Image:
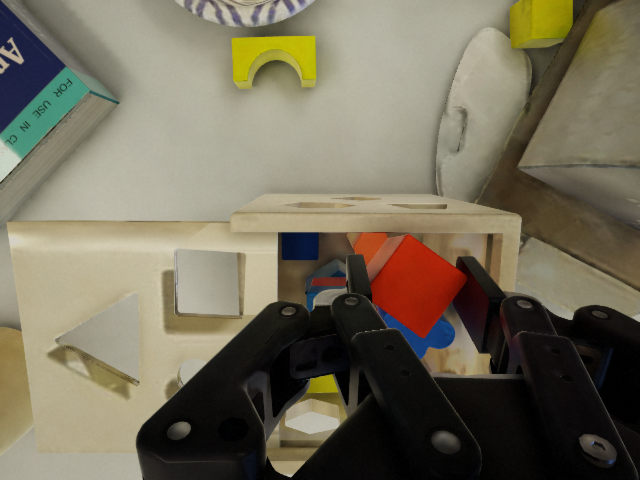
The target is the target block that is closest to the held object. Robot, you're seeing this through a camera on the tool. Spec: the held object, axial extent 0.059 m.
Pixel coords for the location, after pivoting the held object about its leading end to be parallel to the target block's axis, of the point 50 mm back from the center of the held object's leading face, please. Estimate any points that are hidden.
x=418, y=308
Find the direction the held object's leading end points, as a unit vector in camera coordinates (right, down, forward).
[0.03, 0.02, 1.00]
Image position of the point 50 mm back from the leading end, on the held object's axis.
x=413, y=283
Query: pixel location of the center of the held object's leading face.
x=394, y=275
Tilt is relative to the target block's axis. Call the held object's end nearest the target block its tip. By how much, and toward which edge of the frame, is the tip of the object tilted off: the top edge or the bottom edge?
11.3° toward the bottom edge
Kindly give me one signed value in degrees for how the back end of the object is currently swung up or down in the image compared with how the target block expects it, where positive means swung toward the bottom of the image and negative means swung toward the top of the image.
-11.3°
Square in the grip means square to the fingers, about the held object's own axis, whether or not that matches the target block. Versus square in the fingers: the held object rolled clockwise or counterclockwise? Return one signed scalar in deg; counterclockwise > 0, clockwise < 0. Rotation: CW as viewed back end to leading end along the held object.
-35.4
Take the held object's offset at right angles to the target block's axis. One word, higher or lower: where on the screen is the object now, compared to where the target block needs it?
lower
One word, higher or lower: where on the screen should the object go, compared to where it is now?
higher
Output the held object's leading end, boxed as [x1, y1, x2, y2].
[354, 236, 433, 315]
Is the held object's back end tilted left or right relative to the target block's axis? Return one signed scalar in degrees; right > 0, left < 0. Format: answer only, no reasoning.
-2.5
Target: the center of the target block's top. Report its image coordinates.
x=373, y=248
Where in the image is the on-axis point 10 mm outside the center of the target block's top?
x=375, y=251
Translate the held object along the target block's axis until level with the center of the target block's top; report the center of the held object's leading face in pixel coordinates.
x=374, y=249
